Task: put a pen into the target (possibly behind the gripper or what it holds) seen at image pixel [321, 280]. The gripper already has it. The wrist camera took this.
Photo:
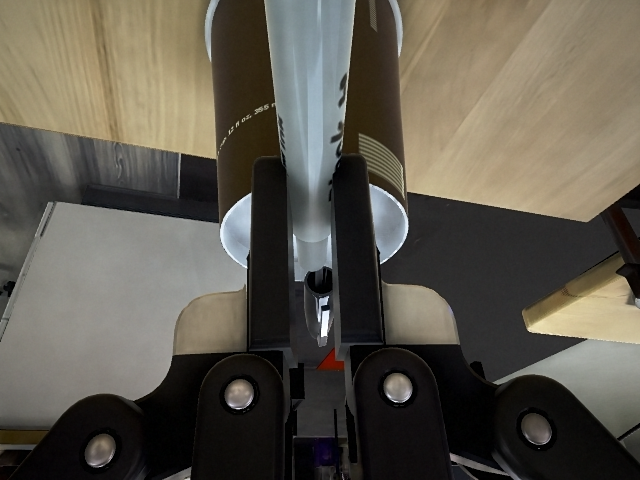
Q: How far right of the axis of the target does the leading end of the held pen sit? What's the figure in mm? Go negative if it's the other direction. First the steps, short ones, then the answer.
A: Leading end at x=312, y=258, target at x=321, y=280
Gap along the axis ≈ 19.6 mm
Pushed straight in, it lands at x=311, y=286
Its miss has a component of 9.9 px left
Scale that way ≈ 2.85 px/mm
Offset = 9.9 / 2.85 = 3.5 mm
=> -3.5
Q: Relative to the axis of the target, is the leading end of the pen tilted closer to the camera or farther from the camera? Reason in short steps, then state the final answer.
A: Leading end at x=312, y=258
50 mm back along its center line: x=311, y=170
If it were straight, that would be at x=314, y=136
The difference has a component of 31.7 px closer to the camera
At about 3.48 px/mm, that's 31.7 / 3.48 = 9.1 mm
Its back end leans asin(9.1 / 50) = 10° that way, so its leading end points farther from the camera
=> Farther
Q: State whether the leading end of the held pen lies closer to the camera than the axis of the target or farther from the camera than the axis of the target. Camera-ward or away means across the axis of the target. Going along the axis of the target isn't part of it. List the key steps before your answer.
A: Leading end at x=312, y=258, target at x=321, y=280
Gap along the axis ≈ 19.6 mm
Pushed straight in, it lands at x=311, y=286
Its miss has a component of 6.8 px closer to the camera
Scale that way ≈ 2.54 px/mm
Offset = 6.8 / 2.54 = 2.7 mm
=> Closer
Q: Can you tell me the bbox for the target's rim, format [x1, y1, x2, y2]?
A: [307, 268, 336, 293]
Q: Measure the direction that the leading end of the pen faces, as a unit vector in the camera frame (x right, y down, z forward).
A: [-0.01, 0.39, 0.92]
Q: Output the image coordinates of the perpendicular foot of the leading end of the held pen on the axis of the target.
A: x=323, y=251
